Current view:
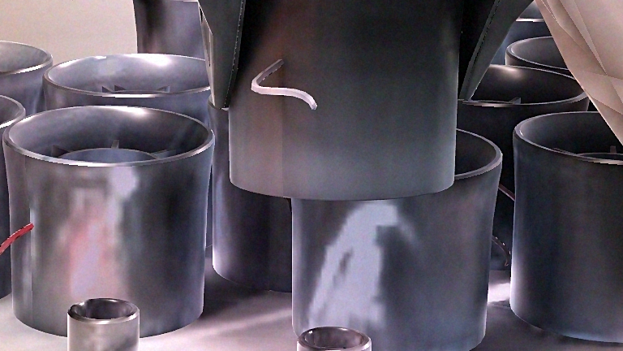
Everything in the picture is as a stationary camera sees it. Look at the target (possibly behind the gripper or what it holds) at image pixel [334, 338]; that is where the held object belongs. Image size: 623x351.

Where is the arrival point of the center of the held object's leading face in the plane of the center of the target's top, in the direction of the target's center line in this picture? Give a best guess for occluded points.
[336, 346]
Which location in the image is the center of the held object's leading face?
[341, 179]
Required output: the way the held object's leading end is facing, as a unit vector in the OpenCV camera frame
[-0.01, 0.98, 0.18]
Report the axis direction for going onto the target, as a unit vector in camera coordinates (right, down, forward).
[-0.03, 0.96, 0.28]
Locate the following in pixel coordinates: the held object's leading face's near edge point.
[341, 201]
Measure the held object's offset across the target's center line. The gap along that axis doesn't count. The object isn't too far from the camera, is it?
No, it isn't.
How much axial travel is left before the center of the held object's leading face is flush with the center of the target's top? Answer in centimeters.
4.13 cm
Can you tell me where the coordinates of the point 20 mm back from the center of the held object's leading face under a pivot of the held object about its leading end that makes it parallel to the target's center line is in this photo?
[344, 96]
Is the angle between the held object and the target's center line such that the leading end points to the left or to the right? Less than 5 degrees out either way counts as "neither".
neither
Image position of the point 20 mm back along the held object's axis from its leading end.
[342, 94]
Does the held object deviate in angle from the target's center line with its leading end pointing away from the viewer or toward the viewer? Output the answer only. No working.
Toward
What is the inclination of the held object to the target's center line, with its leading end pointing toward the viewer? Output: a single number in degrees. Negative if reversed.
5.9
